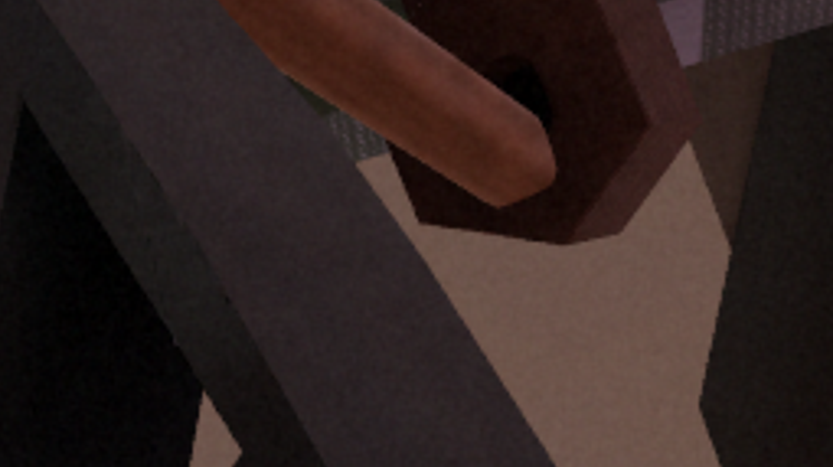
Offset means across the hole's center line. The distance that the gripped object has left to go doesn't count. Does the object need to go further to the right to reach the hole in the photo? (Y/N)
N

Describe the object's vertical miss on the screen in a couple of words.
Too far down

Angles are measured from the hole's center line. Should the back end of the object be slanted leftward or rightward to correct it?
It should be slanted rightward.

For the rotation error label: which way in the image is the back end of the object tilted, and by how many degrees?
Left, 6.9°

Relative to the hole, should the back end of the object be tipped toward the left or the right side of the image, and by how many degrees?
Toward the right side, 6.9 degrees

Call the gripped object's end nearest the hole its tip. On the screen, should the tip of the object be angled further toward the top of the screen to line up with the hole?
Yes
